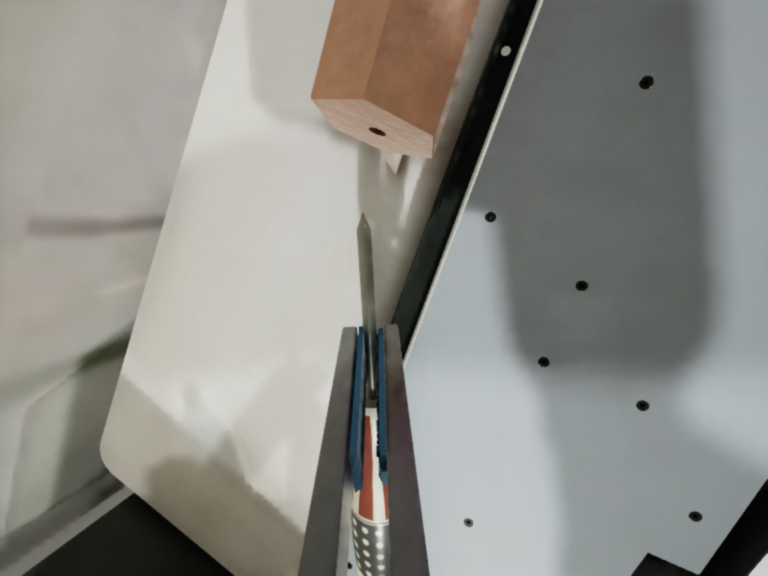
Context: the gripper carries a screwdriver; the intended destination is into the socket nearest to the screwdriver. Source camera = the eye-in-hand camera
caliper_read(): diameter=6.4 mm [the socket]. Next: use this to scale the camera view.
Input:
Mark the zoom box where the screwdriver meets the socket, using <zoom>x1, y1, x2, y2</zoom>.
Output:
<zoom>240, 80, 470, 310</zoom>
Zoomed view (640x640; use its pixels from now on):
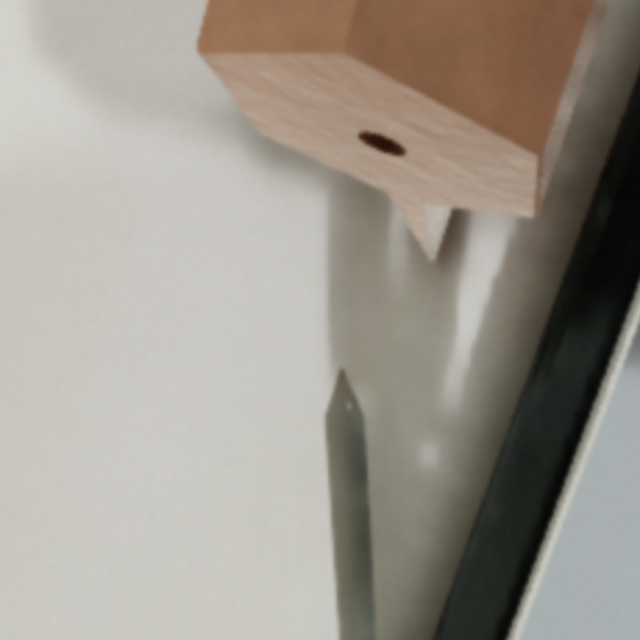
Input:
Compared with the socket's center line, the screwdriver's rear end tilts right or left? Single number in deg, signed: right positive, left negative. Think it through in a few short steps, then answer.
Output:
Leading end at (341,364)
30 mm back along its center line: (353,578)
If it were straight, that would be at (278,570)
The difference has a component of 73.7 px right
At about 6.99 px/mm, that's 73.7 / 6.99 = 10.5 mm
Its rear end leans asin(10.5 / 30) = 20° that way, so its leading end points left
Answer: 20
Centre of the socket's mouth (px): (382,144)
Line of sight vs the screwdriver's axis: 88°
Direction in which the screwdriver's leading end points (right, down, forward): [-0.04, -0.97, -0.23]
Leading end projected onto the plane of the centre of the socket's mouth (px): (404,158)
